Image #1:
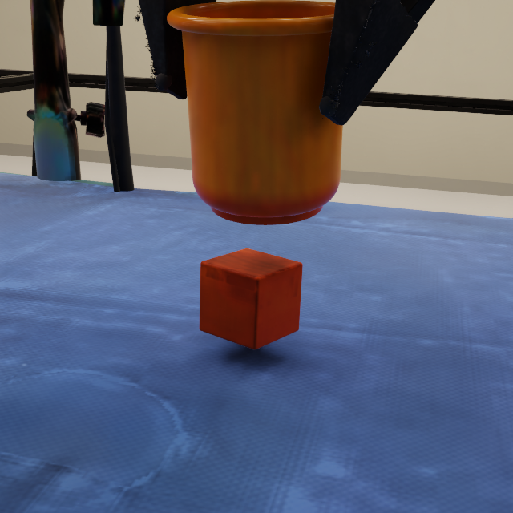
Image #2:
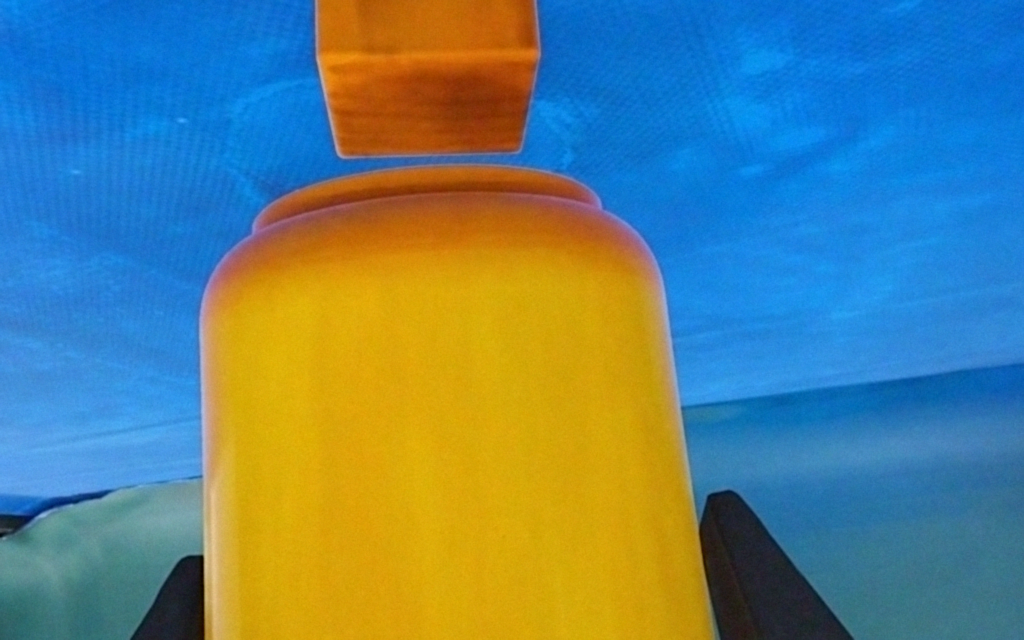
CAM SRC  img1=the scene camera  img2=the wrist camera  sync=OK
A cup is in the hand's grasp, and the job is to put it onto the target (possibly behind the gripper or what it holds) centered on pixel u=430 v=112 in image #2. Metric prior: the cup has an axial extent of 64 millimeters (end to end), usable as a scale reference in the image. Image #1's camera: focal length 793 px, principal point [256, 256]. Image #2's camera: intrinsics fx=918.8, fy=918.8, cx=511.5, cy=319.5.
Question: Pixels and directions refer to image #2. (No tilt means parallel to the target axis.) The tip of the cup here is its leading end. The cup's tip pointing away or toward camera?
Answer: toward
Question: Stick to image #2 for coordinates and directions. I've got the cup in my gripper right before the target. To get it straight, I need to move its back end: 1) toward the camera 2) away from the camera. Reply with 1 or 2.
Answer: 1
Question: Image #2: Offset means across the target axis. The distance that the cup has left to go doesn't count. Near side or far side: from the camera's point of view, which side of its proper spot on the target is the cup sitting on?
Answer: Near side
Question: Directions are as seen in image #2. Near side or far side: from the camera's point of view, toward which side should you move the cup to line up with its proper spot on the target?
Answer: Far side
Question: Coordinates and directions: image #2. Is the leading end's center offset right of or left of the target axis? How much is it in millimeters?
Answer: Left, 1 mm
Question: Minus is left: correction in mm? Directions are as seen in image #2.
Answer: 1 mm
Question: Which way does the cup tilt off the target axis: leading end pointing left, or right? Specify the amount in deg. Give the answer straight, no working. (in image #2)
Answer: Left, 2 degrees
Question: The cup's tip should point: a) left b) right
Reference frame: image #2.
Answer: b
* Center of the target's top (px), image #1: [252, 261]
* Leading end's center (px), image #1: [266, 205]
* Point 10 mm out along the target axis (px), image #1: [253, 233]
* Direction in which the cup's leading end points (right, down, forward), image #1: [0.01, 0.92, 0.39]
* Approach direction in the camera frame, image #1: [-0.04, 0.96, 0.28]
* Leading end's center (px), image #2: [430, 221]
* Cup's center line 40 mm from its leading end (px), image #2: [459, 591]
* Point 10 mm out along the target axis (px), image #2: [434, 185]
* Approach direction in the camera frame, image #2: [-0.07, -0.96, 0.28]
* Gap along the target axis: 18 mm
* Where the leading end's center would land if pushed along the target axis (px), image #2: [422, 79]
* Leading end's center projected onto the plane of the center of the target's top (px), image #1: [264, 256]
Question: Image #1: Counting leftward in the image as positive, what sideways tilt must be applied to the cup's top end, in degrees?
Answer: -3°
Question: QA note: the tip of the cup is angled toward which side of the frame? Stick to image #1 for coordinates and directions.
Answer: Right
